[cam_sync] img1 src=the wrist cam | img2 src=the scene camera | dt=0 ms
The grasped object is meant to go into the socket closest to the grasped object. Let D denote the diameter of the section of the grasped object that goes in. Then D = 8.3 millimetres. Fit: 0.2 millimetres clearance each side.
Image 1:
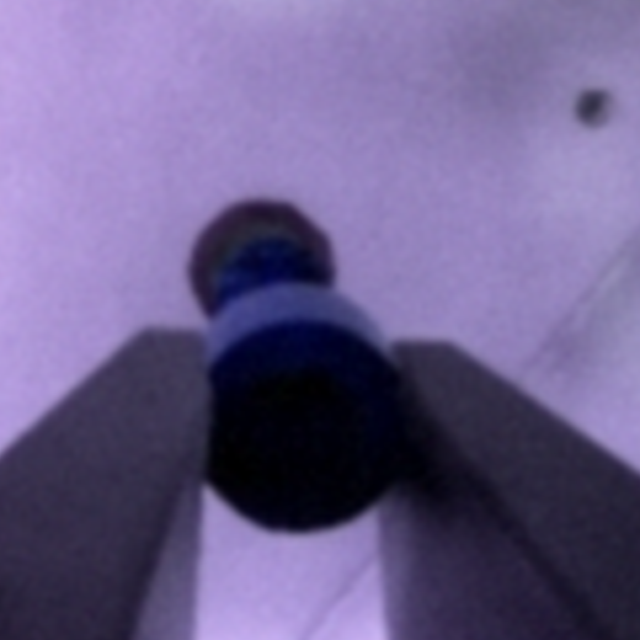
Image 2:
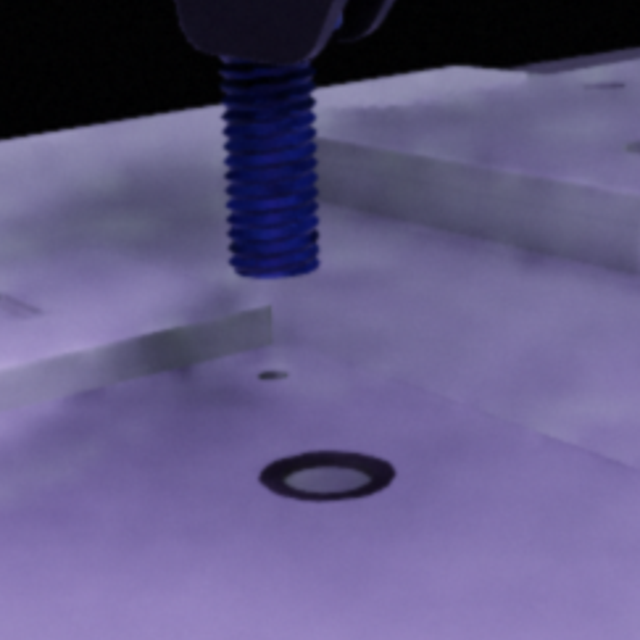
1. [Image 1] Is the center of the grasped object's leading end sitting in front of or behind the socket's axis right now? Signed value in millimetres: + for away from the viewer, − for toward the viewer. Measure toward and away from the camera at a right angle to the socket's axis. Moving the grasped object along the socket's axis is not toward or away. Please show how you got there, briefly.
Image 1: leading end at (273,289), socket at (262,272)
Image 2: leading end at (274,267), socket at (327,475)
Let g be the gap along the axis, d the offset away from image 1's camera, and s the offset to the right in image 1
s ≈ 0.6 mm
In image 1 it looks 1.4 mm out along the axis: 0.29 g + 0.96 d - 0.01 s = 1.4
In image 2 it looks 19.2 mm out along the axis: 0.93 g - 0.03 d + 0.38 s = 19.2
Solving: g = 20.2 mm, d = -4.7 mm
Final answer: -4.7
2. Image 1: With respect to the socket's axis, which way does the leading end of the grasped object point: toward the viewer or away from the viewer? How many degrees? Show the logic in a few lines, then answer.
If it were straight, the grasped object would be seen about 17° from end-on
It's seen about 17° from end-on
Its rear end leans 17 - 17 = 0°
Final answer: 0°
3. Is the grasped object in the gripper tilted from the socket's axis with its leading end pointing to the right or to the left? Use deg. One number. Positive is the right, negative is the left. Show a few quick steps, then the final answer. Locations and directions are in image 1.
Leading end at (273,289)
20 mm back along its center line: (292,381)
If it were straight, that would be at (294,385)
The difference has a component of 1.3 px to the left
At about 15.99 px/mm, that's 1.3 / 15.99 = 0.1 mm
Its rear end leans asin(0.1 / 20) = 0° that way
Final answer: 0
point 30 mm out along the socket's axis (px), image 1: (287,398)
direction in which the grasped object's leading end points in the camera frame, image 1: [0.01, -0.10, 0.99]
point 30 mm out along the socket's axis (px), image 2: (325,158)
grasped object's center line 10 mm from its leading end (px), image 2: (270,155)
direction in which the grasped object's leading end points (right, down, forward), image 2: [0.09, 0.89, 0.45]
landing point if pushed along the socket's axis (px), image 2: (279,472)
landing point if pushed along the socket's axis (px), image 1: (258,219)
